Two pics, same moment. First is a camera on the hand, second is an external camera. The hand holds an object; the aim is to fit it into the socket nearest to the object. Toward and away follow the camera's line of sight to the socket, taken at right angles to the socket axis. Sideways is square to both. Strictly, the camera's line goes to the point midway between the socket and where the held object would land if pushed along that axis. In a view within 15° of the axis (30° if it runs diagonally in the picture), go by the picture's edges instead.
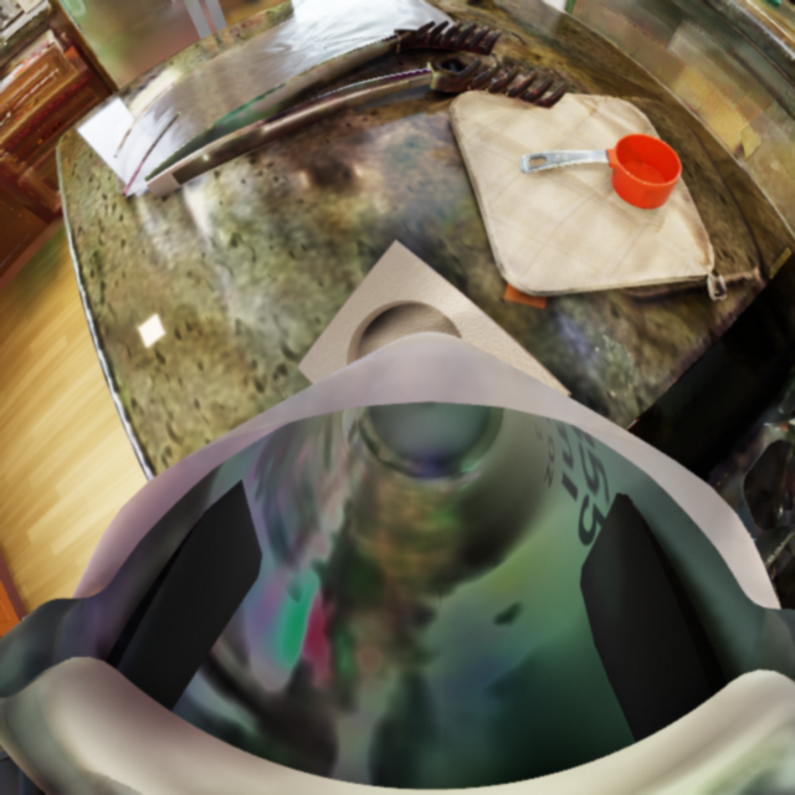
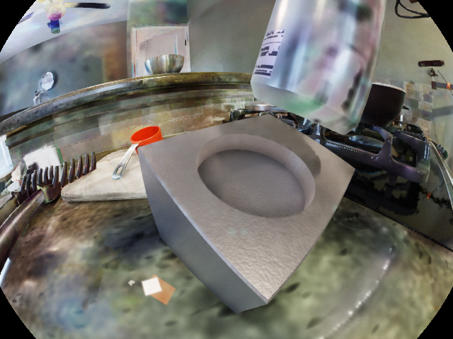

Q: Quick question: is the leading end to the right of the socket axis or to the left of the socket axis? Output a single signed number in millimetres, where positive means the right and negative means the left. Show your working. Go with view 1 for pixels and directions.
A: Leading end at (429, 403), socket at (404, 363)
Gap along the axis ≈ 23.8 mm
Pushed straight in, it lands at (441, 398)
Its miss has a component of 37.1 px to the right
Scale that way ≈ 2.12 px/mm
Offset = 37.1 / 2.12 = 17.5 mm
Answer: 17.5
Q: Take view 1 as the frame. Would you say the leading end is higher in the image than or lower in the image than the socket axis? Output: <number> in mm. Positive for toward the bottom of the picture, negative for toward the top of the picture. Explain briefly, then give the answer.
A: Leading end at (429, 403), socket at (404, 363)
Gap along the axis ≈ 23.8 mm
Pushed straight in, it lands at (441, 398)
Its miss has a component of 34.3 px toward the bottom of the picture
Scale that way ≈ 2.18 px/mm
Offset = 34.3 / 2.18 = 15.7 mm
Answer: 15.7
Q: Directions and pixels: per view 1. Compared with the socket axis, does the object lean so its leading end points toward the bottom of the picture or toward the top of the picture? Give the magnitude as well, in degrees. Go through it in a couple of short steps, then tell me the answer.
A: Leading end at (429, 403)
50 mm back along its center line: (429, 440)
If it were straight, that would be at (389, 424)
The difference has a component of 14.7 px toward the bottom of the picture
At about 3.53 px/mm, that's 14.7 / 3.53 = 4.2 mm
Its back end leans asin(4.2 / 50) = 5° that way, so its leading end points toward the top of the picture
Answer: Up, 5°
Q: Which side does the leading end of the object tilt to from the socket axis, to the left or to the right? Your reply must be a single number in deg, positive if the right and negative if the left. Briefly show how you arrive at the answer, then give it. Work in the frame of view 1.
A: Leading end at (429, 403)
50 mm back along its center line: (429, 440)
If it were straight, that would be at (389, 424)
The difference has a component of 39.0 px to the right
At about 3.47 px/mm, that's 39.0 / 3.47 = 11.2 mm
Its back end leans asin(11.2 / 50) = 13° that way, so its leading end points to the left
Answer: -13
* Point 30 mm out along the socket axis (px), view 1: (382, 364)
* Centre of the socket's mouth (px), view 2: (259, 165)
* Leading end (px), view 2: (300, 114)
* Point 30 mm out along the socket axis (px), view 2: (279, 105)
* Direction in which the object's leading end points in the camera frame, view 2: [-0.27, 0.85, 0.44]
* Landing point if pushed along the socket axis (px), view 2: (284, 152)
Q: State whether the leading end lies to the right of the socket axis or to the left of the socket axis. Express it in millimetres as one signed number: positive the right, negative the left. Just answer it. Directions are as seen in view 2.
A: 9.5
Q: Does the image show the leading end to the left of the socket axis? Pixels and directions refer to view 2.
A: No
